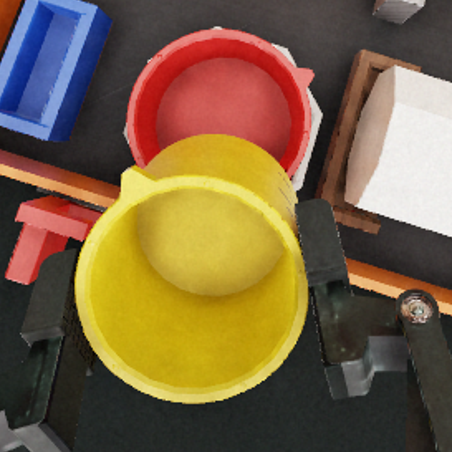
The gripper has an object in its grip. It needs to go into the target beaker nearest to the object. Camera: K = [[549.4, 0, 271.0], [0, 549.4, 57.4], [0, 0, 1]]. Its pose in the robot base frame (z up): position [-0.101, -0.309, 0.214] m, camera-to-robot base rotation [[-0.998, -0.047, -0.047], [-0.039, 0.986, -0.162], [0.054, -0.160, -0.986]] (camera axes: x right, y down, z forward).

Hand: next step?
Swing the object's back end 3° right and 13° up in the image, pivoting on its lower end. Move the object 0.9 mm right and 28.1 mm up in the image. Then push it straight in.
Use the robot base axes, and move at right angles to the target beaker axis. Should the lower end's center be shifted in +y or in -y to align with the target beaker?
-y
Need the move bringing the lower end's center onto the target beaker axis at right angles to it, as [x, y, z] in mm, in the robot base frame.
[0.2, -28.1, 0.0]
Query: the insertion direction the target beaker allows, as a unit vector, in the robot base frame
[0.00, 0.00, -1.00]
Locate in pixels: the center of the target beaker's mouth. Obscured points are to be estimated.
(219, 118)
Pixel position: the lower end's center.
(214, 217)
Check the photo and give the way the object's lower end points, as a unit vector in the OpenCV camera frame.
[0.00, -0.06, 1.00]
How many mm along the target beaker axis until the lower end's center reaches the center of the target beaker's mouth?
Unclear when looking along the axis: roughly 2 to 19 mm. A look from the side would settle it.
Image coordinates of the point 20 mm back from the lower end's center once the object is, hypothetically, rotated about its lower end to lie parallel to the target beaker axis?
(210, 227)
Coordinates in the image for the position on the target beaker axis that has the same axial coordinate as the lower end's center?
(218, 117)
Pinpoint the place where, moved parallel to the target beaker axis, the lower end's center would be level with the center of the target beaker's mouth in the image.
(215, 214)
